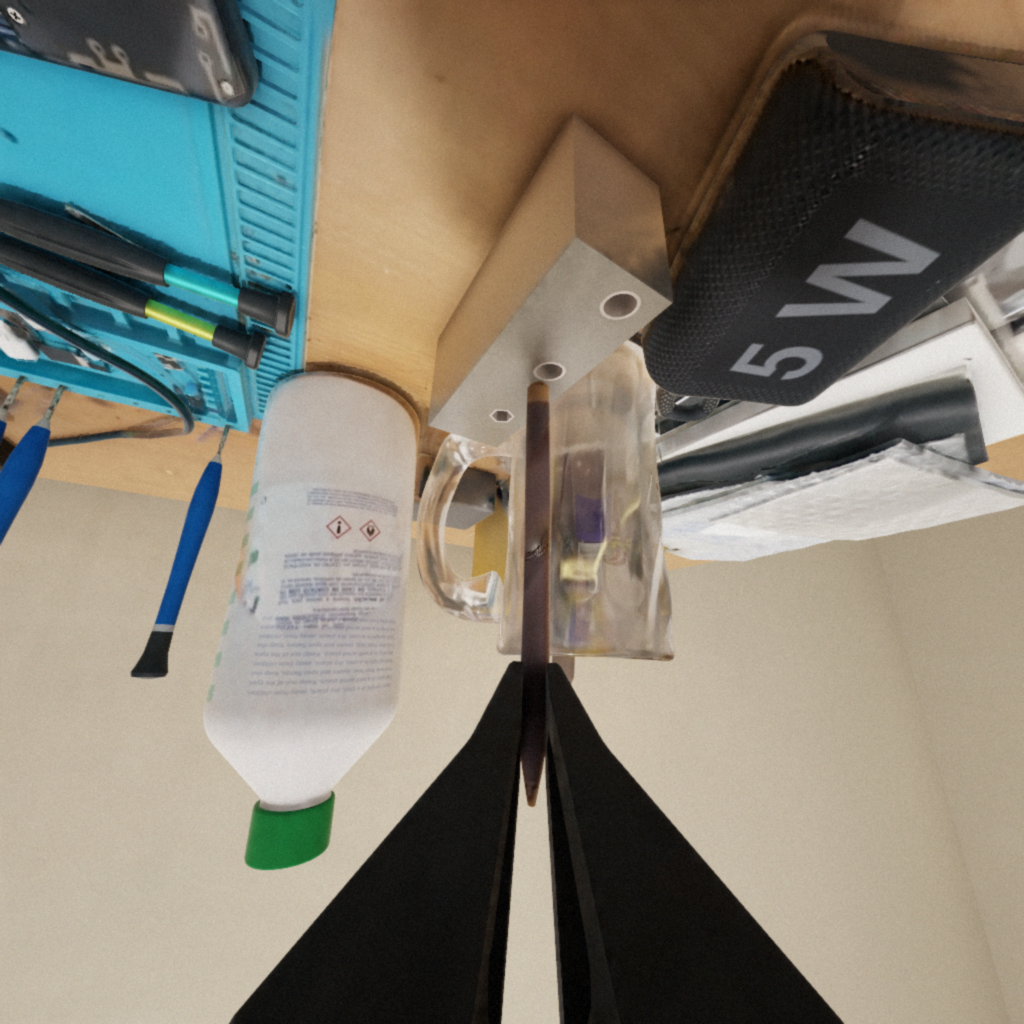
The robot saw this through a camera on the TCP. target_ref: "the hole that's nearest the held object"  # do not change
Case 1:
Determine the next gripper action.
Swing the held object's rear end 3.1 deg to the far side, pivoting on its leading end. Shift the held object 0.004 m right and 0.005 m to the near side. Then guide it straight in.
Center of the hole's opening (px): [549, 371]
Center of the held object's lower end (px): [538, 386]
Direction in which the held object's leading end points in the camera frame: [0.04, -0.92, 0.39]
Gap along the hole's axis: 0.002 m
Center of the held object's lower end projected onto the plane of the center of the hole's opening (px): [538, 381]
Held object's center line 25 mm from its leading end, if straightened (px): [537, 448]
